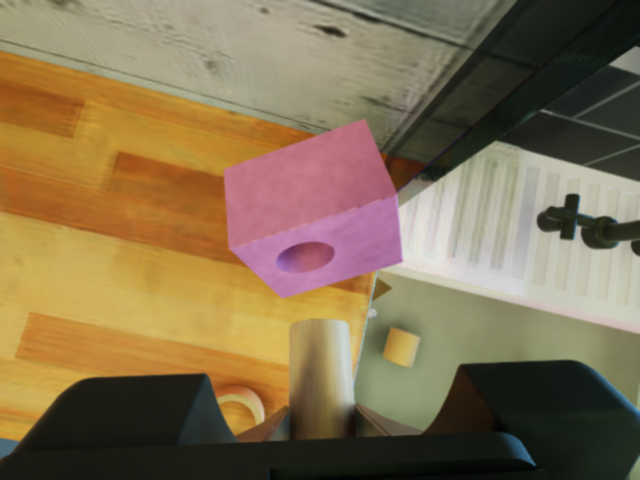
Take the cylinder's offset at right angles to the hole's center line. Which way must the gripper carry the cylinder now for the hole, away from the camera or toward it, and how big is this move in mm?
Toward the camera, 11.9 mm.

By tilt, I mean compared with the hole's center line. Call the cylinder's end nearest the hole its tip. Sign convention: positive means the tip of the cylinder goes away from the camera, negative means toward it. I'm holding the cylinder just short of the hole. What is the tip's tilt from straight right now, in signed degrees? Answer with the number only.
-6

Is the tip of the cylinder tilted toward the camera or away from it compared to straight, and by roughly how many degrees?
Toward the camera, 6°

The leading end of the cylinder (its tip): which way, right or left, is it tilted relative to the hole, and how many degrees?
Right, 10°

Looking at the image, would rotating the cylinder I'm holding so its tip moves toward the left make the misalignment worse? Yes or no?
No

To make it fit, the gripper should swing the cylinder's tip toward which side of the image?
Left
